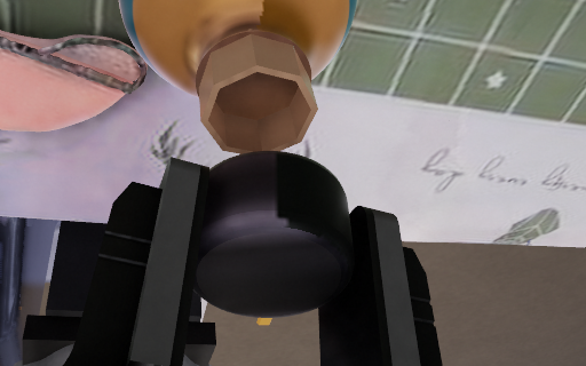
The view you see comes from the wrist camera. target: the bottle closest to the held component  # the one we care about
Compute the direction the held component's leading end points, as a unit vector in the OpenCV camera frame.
[-0.03, -0.72, 0.69]
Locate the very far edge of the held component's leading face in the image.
[276, 248]
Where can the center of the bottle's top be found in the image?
[259, 115]
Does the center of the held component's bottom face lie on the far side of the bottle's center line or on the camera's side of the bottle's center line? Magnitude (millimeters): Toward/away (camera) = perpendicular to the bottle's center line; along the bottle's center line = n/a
5.1 mm to the far side
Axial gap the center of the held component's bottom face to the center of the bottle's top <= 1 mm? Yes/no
no
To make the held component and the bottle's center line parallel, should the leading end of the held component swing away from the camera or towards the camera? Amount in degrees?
0.0°
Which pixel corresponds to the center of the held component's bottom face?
[268, 201]
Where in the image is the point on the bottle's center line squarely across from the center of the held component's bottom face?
[270, 182]
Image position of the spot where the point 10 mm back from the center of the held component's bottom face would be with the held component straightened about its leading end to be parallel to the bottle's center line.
[275, 242]
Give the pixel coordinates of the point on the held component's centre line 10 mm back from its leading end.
[269, 242]
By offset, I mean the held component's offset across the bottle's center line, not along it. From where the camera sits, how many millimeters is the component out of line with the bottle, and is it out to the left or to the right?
0.8 mm, to the left
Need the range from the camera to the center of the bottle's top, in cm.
12.4 cm
